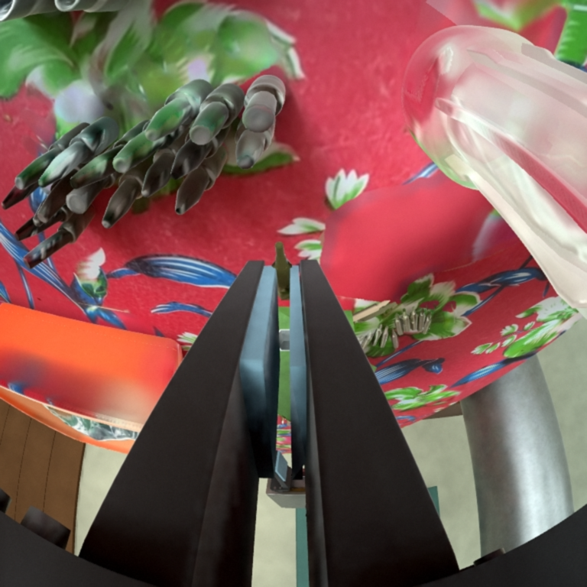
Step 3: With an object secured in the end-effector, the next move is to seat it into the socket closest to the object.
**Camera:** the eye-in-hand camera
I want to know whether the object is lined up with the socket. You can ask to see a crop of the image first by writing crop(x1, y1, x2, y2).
crop(200, 220, 380, 400)
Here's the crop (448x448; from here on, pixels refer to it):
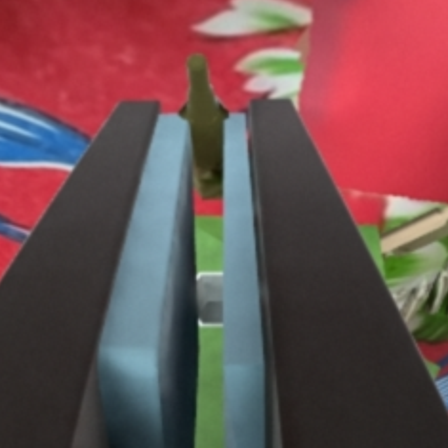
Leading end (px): (213, 186)
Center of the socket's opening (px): (218, 299)
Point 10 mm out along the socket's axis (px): (214, 279)
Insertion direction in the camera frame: [0.04, 0.43, 0.90]
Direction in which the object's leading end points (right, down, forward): [0.03, 0.42, 0.90]
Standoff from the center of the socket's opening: 33.5 mm
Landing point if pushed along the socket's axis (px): (226, 277)
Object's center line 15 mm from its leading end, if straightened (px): (203, 119)

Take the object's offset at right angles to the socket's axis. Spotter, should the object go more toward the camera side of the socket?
Yes
